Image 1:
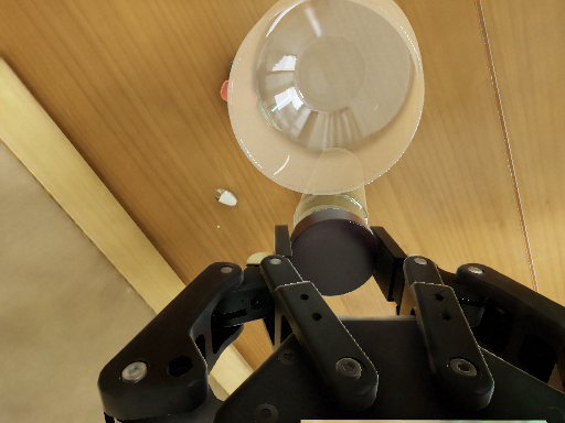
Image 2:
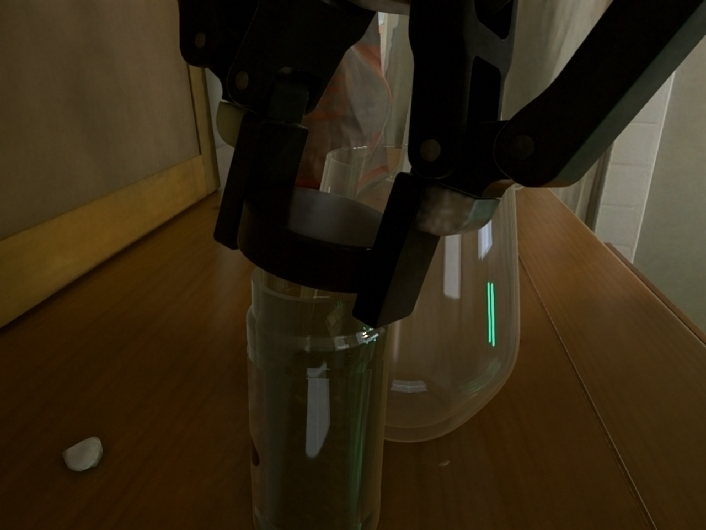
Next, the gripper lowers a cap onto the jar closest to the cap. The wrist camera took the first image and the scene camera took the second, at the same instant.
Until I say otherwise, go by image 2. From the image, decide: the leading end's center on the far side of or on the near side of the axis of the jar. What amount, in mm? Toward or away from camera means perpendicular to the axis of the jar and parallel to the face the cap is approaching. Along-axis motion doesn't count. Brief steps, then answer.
Image 2: leading end at (317, 255), jar at (320, 274)
Image 1: leading end at (329, 247), jar at (329, 236)
Let g be the gap along the axis, d the offset away from image 2's camera, and s the offset to the right in image 2
s ≈ -0.9 mm
In image 2 it looks 5.3 mm out along the axis: 0.93 g + 0.36 d = 5.3
In image 1 it looks 5.6 mm out along the axis: 0.56 g - 0.67 d - 0.49 s = 5.6
Solving: g = 6.6 mm, d = -2.2 mm
So: Near side, 2.2 mm
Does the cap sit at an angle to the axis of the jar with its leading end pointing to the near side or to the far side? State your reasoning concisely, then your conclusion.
Leading end at (317, 255)
10 mm back along its center line: (326, 221)
If it were straight, that would be at (318, 219)
The difference has a component of 0.5 px to the near side
At about 1.02 px/mm, that's 0.5 / 1.02 = 0.5 mm
Its tail end leans asin(0.5 / 10) = 3° that way, so its leading end points to the far side
So: Far side
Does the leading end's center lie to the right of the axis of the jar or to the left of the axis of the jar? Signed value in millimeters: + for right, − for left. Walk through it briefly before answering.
Leading end at (317, 255), jar at (320, 274)
Gap along the axis ≈ 6.6 mm
Pushed straight on, it lands at (317, 277)
Its miss has a component of 3.2 px left
Scale that way ≈ 3.59 px/mm
Offset = 3.2 / 3.59 = 0.9 mm
So: -0.9
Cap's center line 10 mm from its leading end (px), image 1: (333, 258)
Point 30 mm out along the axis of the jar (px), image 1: (326, 274)
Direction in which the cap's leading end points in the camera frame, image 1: [-0.03, -0.42, 0.91]
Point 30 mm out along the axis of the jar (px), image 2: (322, 168)
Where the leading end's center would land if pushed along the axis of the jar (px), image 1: (330, 240)
